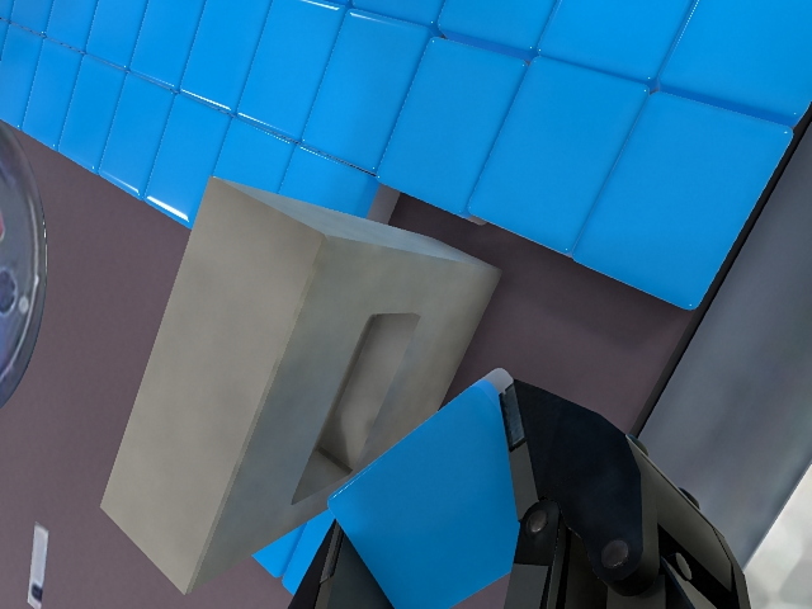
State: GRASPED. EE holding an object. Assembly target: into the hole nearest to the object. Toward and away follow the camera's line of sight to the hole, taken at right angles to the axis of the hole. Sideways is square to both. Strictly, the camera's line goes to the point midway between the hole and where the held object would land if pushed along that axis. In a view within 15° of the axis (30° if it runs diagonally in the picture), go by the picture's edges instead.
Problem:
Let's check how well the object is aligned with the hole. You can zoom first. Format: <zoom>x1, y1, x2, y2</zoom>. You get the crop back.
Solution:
<zoom>260, 210, 650, 600</zoom>
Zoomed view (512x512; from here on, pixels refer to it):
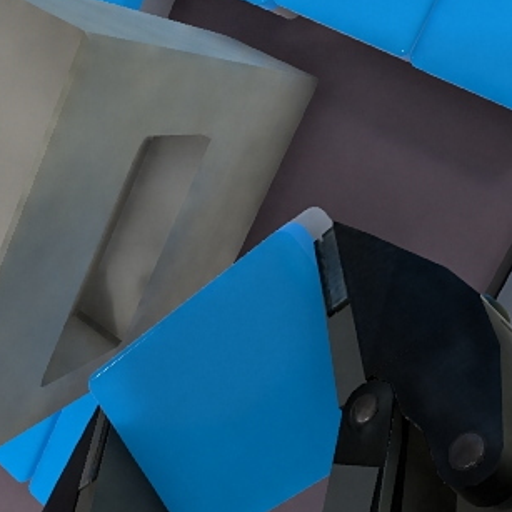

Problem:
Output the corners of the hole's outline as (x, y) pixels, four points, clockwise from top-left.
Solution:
(143, 136), (213, 133), (120, 345), (36, 390)

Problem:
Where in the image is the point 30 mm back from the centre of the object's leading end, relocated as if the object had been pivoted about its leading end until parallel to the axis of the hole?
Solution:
(340, 379)

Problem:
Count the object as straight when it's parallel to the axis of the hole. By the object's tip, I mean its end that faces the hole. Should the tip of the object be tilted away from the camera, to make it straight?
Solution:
Yes

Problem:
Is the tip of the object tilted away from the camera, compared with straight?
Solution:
No

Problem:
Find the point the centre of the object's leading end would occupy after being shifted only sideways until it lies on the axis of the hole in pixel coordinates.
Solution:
(191, 296)

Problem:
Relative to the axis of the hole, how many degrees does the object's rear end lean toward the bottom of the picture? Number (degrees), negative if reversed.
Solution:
21

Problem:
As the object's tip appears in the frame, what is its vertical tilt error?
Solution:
Tip tilted up

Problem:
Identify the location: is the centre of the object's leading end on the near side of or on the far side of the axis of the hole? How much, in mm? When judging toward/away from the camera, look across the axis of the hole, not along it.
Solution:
Far side, 3.9 mm

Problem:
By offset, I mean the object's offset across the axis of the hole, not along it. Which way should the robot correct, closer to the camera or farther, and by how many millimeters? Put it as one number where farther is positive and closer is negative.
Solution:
-3.9 mm

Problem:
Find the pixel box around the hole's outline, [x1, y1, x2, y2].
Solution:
[36, 133, 213, 390]

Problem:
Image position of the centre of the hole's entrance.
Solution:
(130, 254)

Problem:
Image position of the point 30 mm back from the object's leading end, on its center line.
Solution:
(299, 423)

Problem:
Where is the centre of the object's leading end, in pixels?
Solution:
(202, 289)

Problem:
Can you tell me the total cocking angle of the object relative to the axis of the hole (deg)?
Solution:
25°
